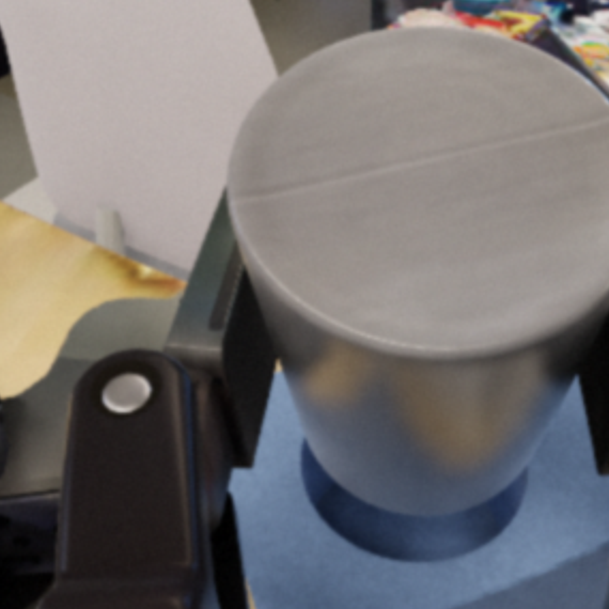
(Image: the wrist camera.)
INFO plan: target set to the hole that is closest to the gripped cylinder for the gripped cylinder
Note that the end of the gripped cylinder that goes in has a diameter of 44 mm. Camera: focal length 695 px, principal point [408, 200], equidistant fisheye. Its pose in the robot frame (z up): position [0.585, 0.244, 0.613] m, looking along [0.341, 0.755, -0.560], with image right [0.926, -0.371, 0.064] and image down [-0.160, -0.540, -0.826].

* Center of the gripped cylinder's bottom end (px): [422, 395]
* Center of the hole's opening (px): [414, 460]
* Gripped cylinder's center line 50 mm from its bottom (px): [439, 229]
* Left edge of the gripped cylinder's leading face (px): [299, 379]
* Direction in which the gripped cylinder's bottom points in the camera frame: [-0.02, 0.61, 0.79]
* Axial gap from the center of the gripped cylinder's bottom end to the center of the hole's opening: 20.2 mm
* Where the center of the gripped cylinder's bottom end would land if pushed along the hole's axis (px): [414, 460]

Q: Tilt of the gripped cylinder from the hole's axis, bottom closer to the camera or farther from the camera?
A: Farther

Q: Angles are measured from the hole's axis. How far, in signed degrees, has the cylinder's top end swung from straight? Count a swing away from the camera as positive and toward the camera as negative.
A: -18°

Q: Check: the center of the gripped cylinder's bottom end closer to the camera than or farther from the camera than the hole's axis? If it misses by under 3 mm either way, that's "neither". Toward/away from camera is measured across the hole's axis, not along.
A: neither

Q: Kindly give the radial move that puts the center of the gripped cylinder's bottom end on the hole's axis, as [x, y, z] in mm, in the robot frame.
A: [0.0, -0.1, 0.0]

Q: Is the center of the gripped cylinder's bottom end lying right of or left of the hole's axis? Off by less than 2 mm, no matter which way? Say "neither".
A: neither

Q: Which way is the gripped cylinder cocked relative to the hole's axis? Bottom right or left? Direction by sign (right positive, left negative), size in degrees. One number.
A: 0

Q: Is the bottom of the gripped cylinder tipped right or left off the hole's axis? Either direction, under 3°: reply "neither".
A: neither

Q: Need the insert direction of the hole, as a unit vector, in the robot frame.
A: [0.00, 0.00, -1.00]

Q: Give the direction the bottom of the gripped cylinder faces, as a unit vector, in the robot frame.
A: [0.15, 0.27, -0.95]
